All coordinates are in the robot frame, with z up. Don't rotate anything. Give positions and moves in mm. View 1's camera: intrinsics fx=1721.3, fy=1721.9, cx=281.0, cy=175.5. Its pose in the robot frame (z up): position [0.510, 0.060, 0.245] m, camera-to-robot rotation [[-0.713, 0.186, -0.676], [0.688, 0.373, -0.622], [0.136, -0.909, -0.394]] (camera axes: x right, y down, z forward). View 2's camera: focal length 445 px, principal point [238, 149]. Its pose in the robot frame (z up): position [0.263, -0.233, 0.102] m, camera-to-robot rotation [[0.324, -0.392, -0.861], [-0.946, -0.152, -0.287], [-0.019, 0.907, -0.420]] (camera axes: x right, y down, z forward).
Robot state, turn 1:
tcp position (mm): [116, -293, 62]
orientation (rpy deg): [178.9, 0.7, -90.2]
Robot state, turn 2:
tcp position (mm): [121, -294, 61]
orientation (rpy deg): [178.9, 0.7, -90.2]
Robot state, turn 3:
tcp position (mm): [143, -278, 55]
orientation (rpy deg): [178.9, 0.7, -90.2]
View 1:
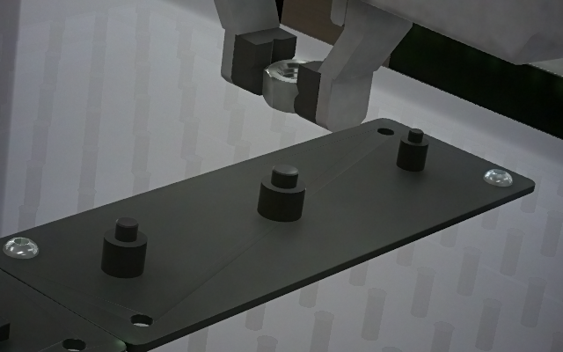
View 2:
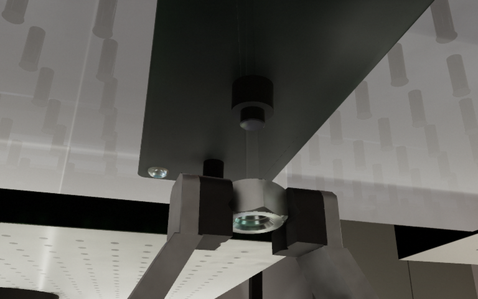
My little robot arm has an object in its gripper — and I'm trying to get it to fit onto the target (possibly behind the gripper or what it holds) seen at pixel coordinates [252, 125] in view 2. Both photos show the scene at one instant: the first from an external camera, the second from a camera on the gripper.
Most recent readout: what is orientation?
[178.9, 0.7, -90.2]
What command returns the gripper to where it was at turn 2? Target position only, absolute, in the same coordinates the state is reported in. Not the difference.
[121, -294, 61]
